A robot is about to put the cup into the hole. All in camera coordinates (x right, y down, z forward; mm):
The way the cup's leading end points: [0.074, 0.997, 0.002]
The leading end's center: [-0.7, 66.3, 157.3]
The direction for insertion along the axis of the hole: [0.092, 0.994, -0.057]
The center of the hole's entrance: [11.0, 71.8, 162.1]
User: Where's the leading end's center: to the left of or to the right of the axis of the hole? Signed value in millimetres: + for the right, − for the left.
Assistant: -11.3

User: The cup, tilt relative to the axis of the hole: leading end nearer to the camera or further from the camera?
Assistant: further

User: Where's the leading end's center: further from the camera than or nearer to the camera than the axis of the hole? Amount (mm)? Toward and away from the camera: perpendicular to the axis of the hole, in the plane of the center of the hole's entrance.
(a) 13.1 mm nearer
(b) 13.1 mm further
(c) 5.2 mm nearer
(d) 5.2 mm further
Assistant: c

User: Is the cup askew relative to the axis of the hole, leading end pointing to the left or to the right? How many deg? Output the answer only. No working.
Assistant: 1.0° left
